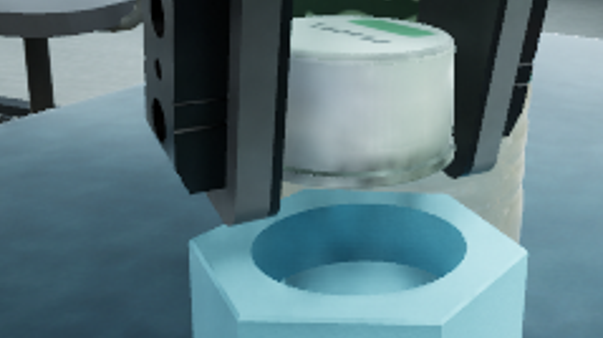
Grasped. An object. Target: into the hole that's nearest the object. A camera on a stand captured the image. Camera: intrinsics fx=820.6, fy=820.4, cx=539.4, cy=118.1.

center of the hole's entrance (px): (362, 244)
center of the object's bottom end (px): (352, 152)
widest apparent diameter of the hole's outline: 217 px
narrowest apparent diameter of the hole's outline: 92 px
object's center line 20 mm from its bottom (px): (352, 33)
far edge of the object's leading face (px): (353, 122)
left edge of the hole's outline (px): (251, 246)
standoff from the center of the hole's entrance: 15.6 mm
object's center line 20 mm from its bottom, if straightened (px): (353, 33)
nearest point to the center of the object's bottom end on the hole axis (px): (363, 157)
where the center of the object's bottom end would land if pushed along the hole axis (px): (351, 237)
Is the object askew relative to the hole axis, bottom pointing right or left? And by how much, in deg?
right, 0.5 deg
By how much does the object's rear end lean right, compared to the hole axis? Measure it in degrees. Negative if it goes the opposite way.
-0.5
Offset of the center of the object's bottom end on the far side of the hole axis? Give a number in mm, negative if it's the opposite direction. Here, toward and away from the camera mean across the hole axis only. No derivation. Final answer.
2.5
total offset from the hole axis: 3.1 mm
